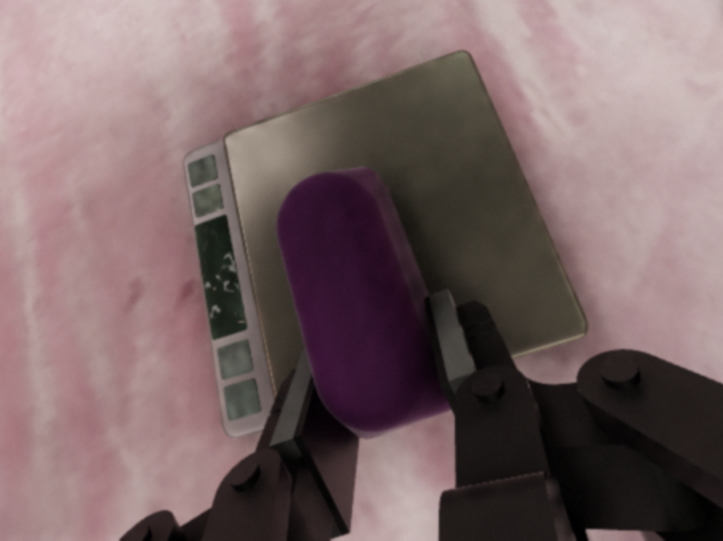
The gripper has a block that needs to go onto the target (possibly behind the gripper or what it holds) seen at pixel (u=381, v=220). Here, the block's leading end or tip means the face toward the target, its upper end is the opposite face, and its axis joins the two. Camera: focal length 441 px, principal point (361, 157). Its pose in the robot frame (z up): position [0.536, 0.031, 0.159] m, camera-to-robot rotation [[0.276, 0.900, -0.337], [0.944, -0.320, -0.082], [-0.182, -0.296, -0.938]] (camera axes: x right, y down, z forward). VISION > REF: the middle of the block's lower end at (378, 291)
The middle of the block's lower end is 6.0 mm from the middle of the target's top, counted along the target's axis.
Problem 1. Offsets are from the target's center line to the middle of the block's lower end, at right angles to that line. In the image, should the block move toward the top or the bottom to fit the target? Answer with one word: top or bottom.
top

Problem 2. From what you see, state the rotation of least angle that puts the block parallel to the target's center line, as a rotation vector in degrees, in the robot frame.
[-4, 1, 0]

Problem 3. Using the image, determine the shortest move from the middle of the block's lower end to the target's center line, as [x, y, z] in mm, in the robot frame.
[-21.0, 6.5, 0.0]

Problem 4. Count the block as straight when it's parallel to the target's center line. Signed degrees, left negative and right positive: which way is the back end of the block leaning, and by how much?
-4°

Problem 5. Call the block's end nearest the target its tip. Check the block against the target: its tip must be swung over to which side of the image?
Left

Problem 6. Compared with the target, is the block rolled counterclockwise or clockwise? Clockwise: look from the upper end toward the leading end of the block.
counterclockwise

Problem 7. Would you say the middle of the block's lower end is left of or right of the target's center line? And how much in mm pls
0 mm

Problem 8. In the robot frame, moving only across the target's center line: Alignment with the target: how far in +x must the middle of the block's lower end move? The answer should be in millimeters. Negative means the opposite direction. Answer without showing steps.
-21
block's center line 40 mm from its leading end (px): (337, 288)
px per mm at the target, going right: 3.1
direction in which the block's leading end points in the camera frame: [0.25, 0.30, 0.92]
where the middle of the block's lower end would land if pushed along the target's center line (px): (380, 292)
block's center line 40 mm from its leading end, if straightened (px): (350, 290)
